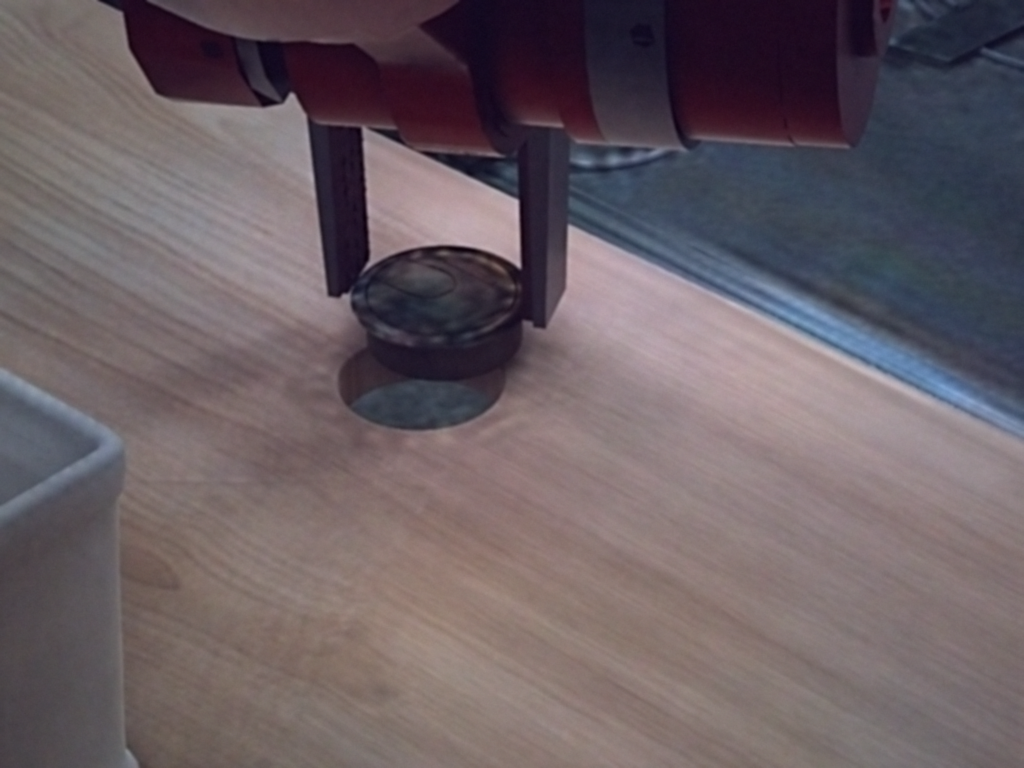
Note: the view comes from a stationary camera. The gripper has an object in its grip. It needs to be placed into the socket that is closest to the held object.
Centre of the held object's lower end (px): (444, 337)
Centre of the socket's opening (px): (421, 380)
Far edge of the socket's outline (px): (420, 332)
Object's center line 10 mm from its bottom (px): (443, 306)
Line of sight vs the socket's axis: 55°
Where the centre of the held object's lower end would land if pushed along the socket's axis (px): (445, 347)
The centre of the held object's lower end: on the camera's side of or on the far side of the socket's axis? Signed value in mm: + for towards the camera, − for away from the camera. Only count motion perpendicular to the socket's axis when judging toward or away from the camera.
-15.3
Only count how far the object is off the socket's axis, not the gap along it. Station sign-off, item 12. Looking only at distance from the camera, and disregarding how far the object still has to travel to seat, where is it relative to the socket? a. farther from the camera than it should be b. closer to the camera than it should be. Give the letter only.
a
